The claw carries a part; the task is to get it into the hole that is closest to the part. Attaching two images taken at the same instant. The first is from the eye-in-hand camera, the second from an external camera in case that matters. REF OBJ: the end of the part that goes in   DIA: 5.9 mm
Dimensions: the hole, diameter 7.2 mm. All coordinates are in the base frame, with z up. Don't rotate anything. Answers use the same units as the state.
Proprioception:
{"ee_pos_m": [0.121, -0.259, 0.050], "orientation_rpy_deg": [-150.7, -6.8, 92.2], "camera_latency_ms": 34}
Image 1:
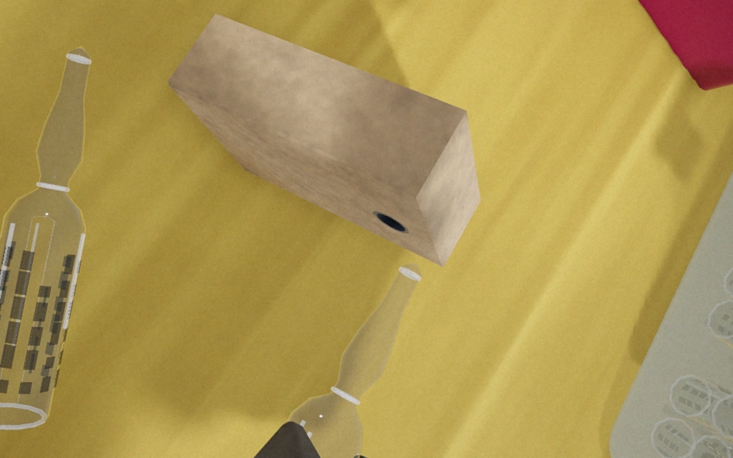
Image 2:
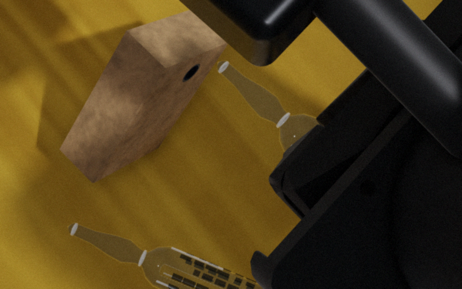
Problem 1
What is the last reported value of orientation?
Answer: [-150.7, -6.8, 92.2]
